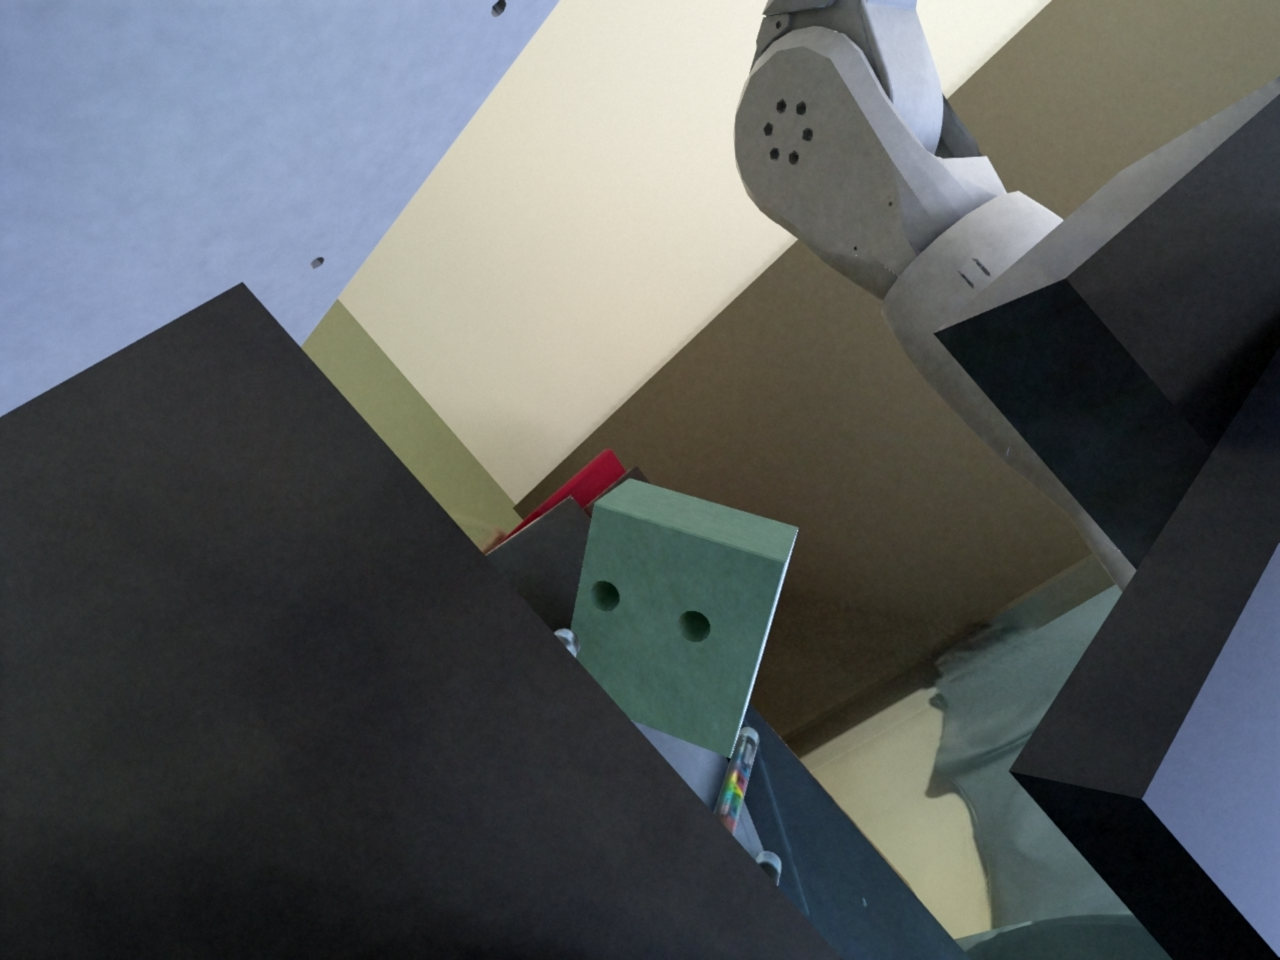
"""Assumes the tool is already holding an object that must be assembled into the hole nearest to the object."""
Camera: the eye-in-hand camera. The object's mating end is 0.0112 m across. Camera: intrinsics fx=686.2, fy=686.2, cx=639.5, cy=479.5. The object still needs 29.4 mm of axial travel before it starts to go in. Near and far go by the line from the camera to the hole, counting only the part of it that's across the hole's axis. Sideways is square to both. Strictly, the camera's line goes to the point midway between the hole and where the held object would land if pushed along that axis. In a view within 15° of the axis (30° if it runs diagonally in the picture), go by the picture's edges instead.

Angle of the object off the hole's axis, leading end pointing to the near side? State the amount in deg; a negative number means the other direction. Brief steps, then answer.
Leading end at (565, 643)
10 mm back along its center line: (559, 652)
If it were straight, that would be at (553, 656)
The difference has a component of 6.2 px to the near side
At about 2.42 px/mm, that's 6.2 / 2.42 = 2.6 mm
Its rear end leans asin(2.6 / 10) = 15° that way, so its leading end points to the far side
Answer: -15

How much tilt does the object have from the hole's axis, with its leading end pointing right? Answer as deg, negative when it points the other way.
-5

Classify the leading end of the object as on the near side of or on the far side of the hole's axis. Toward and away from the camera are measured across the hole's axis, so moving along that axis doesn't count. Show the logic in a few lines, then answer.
Leading end at (565, 643), hole at (604, 596)
Gap along the axis ≈ 29.4 mm
Pushed straight in, it lands at (595, 609)
Its miss has a component of 15.8 px to the far side
Scale that way ≈ 2.19 px/mm
Offset = 15.8 / 2.19 = 7.2 mm
Answer: far side

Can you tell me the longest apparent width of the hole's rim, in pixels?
33

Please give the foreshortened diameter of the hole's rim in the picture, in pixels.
28

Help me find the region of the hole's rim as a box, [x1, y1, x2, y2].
[589, 580, 619, 611]

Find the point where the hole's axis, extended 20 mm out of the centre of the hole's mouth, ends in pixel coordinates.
(584, 617)

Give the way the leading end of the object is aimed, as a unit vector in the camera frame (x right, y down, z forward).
[0.08, -0.10, 0.99]
